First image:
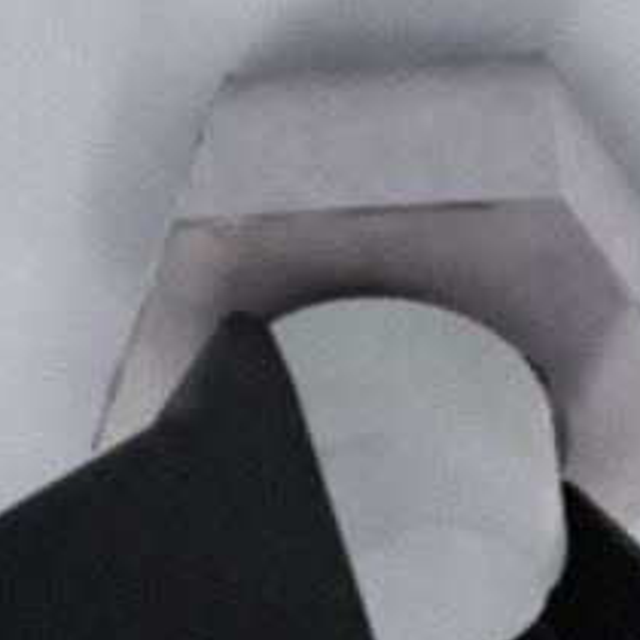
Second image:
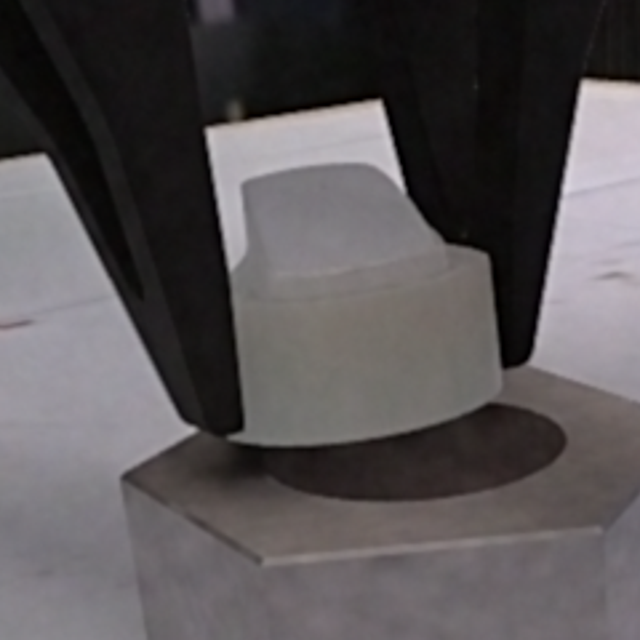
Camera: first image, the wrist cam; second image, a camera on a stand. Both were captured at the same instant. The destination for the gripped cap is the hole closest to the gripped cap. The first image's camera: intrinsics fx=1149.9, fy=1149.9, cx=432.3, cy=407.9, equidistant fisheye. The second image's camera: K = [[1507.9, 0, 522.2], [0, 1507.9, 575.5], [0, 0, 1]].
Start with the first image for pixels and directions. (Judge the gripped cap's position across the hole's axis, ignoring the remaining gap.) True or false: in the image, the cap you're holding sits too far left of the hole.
True
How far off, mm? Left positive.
2.0 mm
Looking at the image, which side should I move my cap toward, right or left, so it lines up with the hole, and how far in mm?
Right, 2.0 mm
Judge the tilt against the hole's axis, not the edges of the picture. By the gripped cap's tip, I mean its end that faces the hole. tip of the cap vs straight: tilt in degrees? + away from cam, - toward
+5.1°
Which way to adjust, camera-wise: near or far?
Far.
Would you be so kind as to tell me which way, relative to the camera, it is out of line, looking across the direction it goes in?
Toward the camera
